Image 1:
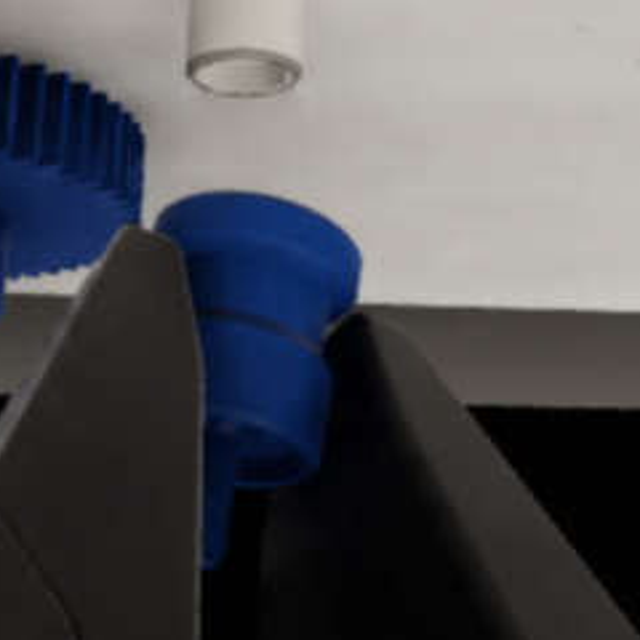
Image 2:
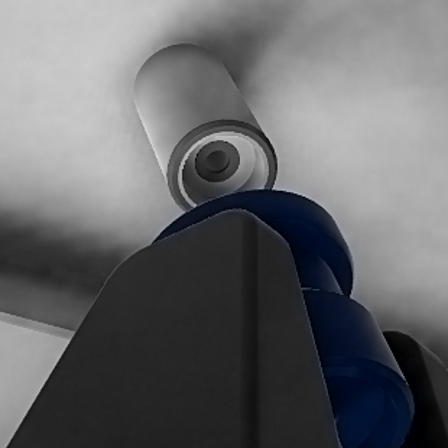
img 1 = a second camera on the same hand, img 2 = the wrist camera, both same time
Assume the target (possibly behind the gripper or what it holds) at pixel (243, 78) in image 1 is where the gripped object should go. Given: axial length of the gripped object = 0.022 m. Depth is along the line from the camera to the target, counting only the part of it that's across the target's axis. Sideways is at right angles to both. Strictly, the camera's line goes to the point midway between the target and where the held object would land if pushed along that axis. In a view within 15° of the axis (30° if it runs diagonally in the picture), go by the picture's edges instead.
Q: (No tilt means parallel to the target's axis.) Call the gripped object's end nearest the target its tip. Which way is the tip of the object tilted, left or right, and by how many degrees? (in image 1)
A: Right, 10 degrees
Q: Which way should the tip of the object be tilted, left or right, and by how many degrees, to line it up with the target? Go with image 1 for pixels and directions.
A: Left, 10 degrees
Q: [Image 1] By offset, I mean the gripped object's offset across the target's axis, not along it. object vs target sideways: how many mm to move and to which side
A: 1.3 mm, left
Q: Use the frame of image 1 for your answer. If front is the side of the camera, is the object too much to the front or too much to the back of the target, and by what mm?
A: Too much to the front, 1.5 mm.
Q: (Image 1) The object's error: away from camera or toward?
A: Toward the camera.
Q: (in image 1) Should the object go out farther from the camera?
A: Yes
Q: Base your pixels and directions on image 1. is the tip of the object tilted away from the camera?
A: yes
